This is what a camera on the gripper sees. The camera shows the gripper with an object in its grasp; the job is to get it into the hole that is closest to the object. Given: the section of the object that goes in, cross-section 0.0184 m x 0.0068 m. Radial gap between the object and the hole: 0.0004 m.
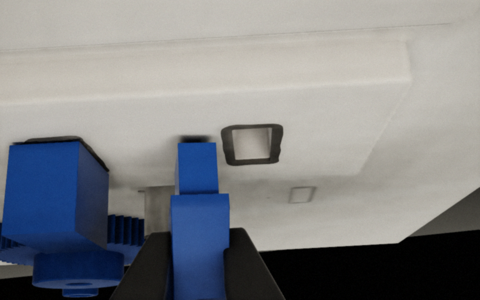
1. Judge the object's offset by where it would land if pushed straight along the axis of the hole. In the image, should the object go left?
No
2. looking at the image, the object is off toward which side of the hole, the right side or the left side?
the left side
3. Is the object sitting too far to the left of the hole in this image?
Yes
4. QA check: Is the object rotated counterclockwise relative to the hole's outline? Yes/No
No
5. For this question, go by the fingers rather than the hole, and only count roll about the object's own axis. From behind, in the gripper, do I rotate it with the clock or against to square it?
against
